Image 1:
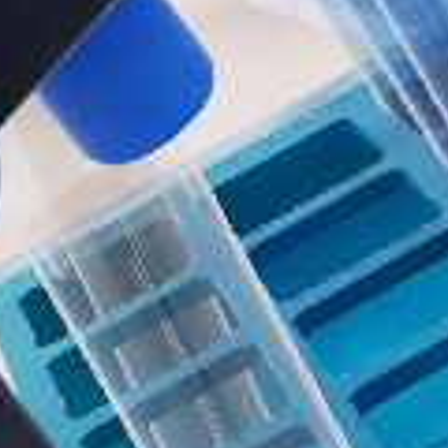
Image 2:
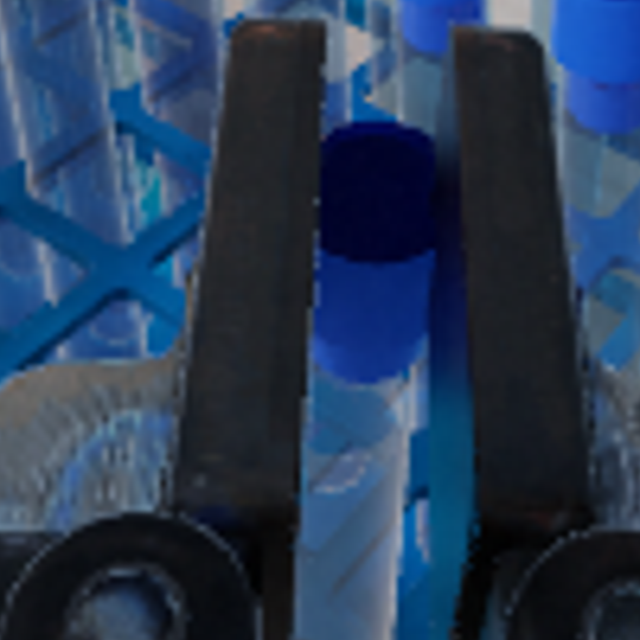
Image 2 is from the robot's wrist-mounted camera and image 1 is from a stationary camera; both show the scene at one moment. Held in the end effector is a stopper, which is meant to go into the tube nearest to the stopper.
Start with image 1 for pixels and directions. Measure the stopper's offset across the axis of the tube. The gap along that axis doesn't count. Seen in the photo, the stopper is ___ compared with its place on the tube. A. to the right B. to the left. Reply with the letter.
A
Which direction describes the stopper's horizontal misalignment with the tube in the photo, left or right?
Right
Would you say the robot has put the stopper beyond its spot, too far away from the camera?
Yes
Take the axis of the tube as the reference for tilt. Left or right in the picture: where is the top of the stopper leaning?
Left
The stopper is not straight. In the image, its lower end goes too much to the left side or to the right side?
right
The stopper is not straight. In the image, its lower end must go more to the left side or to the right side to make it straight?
left
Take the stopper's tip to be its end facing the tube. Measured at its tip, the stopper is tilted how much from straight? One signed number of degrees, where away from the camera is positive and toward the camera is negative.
+7°
